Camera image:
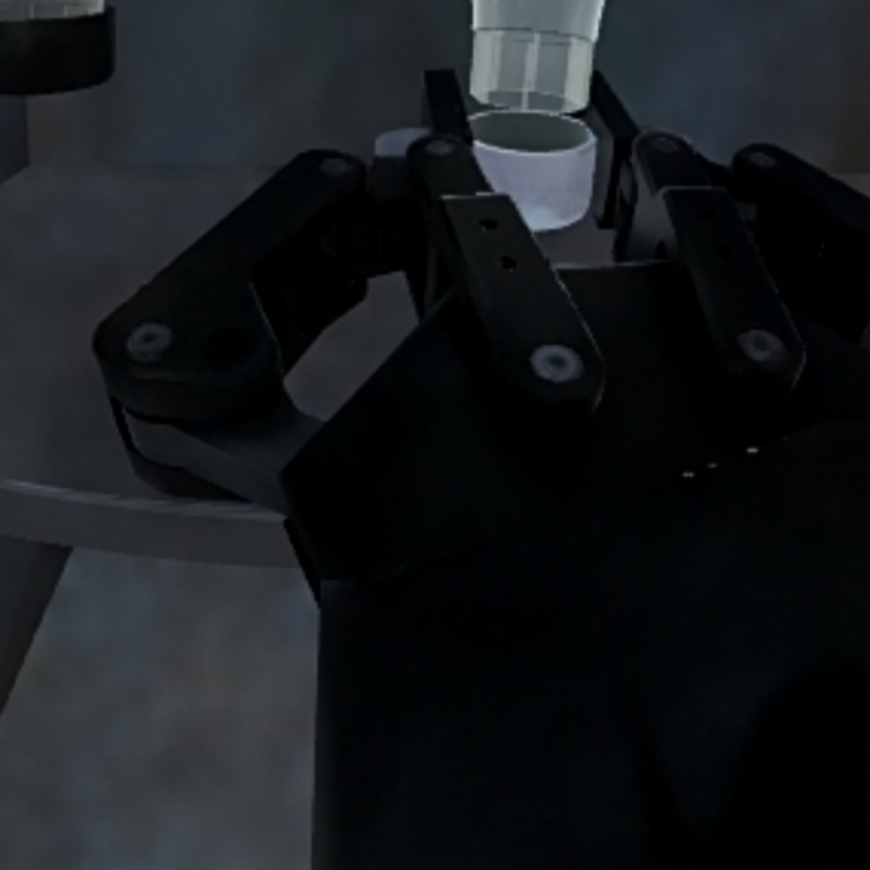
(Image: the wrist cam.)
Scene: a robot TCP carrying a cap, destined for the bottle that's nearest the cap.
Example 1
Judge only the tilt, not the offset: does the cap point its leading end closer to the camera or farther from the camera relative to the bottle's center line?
Closer
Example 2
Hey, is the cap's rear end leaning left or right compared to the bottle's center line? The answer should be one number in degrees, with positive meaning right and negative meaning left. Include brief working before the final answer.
Leading end at (527, 130)
10 mm back along its center line: (523, 173)
If it were straight, that would be at (521, 175)
The difference has a component of 2.1 px right
At about 4.58 px/mm, that's 2.1 / 4.58 = 0.5 mm
Its rear end leans asin(0.5 / 10) = 3° that way, so its leading end points left
So: 3
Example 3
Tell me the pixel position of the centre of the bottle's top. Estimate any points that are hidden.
(528, 99)
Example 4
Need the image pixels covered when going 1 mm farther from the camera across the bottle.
0.9
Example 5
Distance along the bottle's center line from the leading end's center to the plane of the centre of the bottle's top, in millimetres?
6.5 mm
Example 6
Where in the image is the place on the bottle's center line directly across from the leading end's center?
(524, 129)
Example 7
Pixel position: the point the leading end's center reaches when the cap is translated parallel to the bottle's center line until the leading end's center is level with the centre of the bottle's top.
(530, 100)
